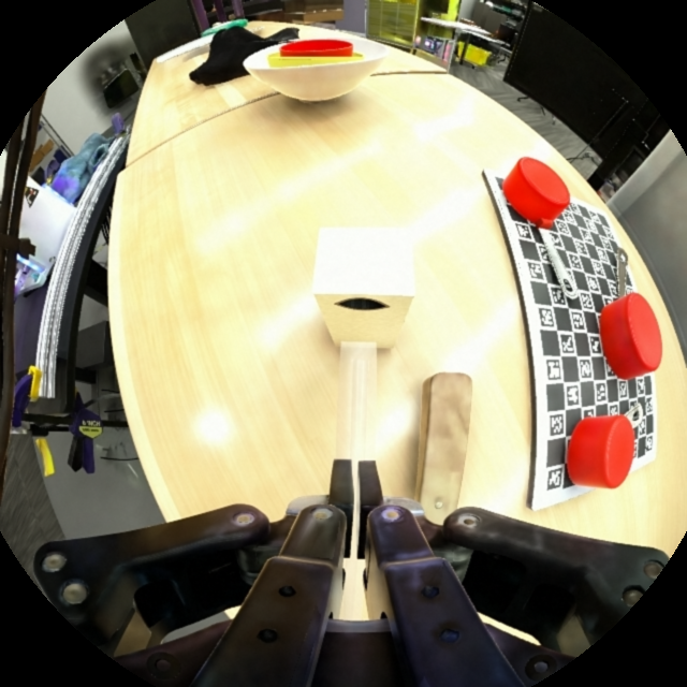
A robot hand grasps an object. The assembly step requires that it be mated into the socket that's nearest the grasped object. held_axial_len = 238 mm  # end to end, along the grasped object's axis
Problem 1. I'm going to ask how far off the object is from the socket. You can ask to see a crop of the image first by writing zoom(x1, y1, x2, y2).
zoom(190, 260, 440, 510)
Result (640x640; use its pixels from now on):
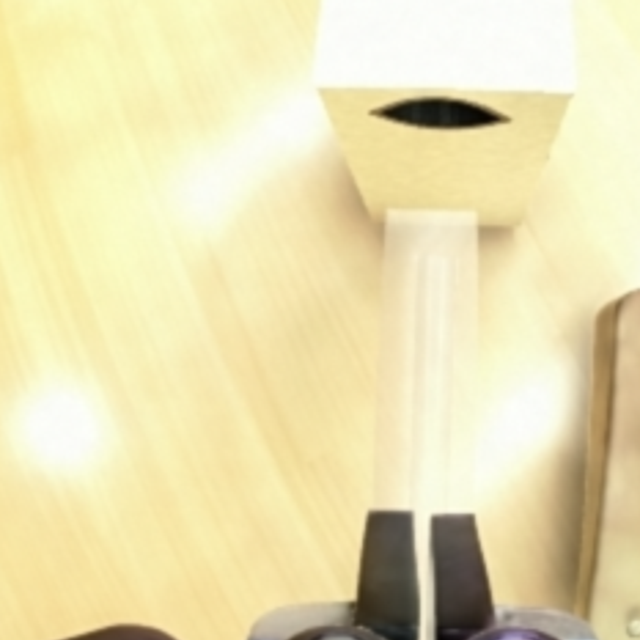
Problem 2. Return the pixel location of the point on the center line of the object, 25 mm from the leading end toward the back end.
(428, 374)
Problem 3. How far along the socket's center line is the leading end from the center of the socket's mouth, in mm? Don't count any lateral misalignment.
13.1 mm
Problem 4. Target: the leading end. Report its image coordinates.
(431, 210)
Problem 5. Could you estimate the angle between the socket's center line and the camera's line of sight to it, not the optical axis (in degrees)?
67
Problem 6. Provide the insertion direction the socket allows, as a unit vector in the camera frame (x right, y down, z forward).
[0.05, -0.97, 0.26]
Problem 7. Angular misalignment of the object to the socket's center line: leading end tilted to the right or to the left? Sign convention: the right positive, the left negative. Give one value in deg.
-1
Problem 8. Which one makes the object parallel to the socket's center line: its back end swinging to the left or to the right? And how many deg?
1° left
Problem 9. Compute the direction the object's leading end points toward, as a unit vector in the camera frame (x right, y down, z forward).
[0.02, -1.00, 0.01]
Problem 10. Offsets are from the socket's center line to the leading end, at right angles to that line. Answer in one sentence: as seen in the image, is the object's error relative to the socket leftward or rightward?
Its error is leftward.
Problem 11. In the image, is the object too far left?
Yes
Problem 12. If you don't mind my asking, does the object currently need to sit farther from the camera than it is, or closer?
closer
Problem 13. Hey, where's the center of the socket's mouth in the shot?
(440, 114)
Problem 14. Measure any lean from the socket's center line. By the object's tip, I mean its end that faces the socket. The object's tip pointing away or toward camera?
toward
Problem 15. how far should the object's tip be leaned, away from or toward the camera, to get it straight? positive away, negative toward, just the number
+14°
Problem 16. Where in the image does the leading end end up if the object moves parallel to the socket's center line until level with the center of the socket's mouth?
(434, 128)
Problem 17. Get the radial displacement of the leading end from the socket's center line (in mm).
5.8
